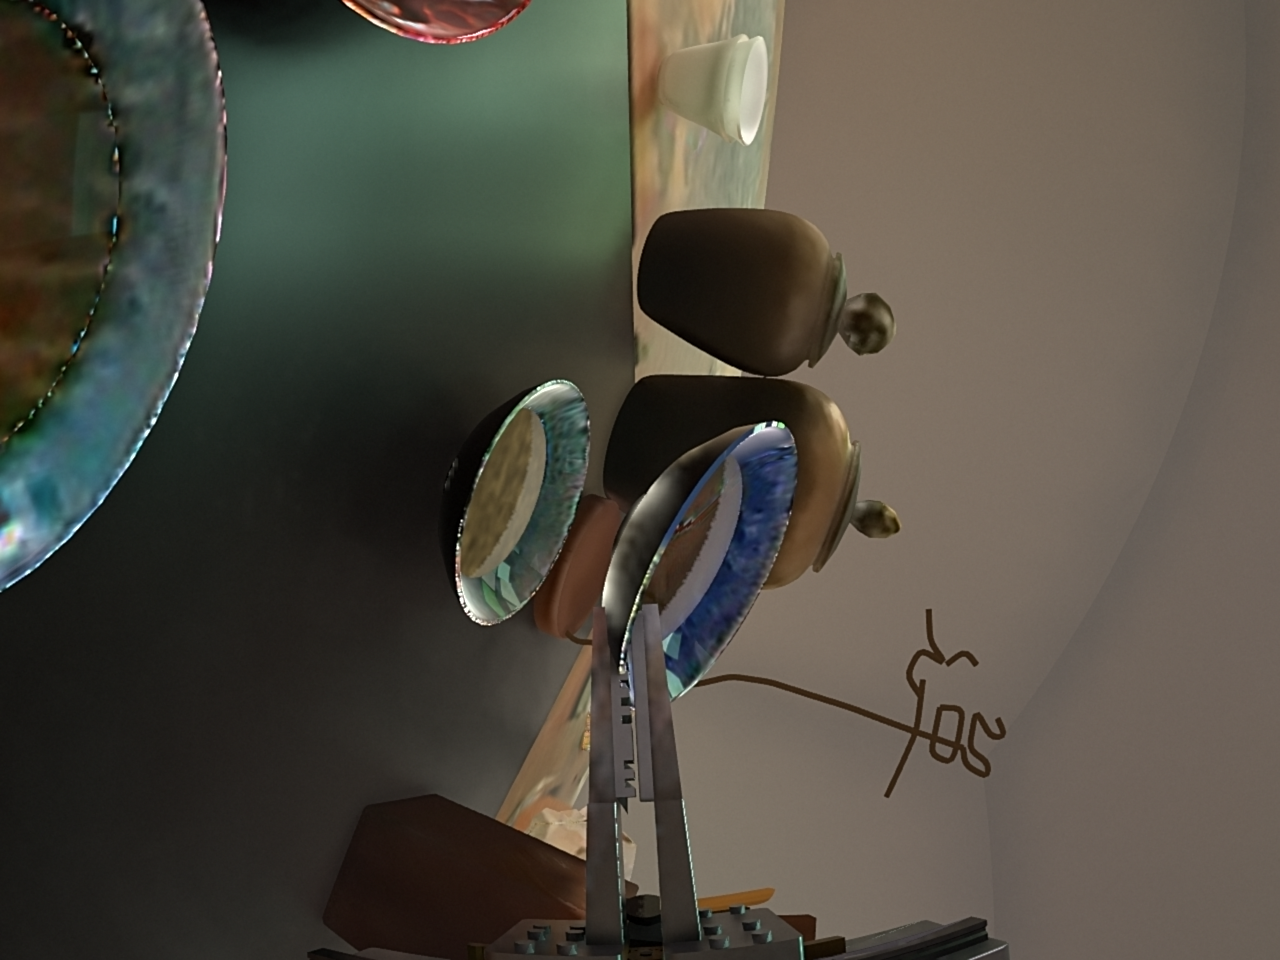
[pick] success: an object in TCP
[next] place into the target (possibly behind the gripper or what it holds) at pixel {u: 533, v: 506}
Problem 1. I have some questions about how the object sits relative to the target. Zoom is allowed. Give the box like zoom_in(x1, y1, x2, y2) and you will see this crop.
zoom_in(340, 240, 840, 740)
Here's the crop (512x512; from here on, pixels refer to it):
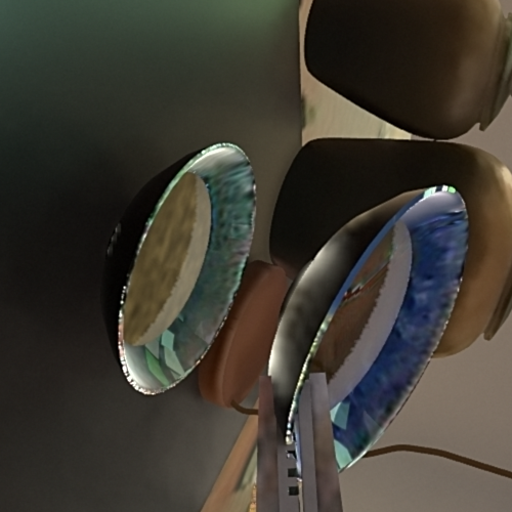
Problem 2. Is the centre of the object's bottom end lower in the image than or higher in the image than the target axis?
Higher
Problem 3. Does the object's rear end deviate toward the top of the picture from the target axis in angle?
No
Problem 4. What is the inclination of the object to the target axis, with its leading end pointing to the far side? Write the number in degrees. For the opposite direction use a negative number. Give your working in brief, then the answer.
If it were straight, the object would be seen about 78° from end-on
It's seen about 63° from end-on
Its rear end leans 78 - 63 = 15° to the near side, so its leading end points to the far side
=> +15
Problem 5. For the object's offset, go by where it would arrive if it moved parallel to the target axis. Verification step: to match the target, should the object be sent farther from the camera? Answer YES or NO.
YES
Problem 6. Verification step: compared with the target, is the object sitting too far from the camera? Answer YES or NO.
NO
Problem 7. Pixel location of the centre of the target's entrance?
(198, 272)
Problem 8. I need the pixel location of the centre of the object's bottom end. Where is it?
(311, 301)
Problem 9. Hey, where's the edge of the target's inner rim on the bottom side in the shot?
(157, 389)
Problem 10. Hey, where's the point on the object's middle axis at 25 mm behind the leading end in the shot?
(386, 339)
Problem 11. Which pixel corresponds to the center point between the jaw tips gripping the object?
(293, 386)
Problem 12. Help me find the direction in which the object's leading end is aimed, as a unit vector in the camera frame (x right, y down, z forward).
[-0.78, -0.36, 0.50]
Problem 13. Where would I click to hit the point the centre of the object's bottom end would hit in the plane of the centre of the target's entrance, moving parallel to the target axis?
(183, 255)
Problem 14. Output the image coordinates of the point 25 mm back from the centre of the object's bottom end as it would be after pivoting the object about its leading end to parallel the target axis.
(396, 330)
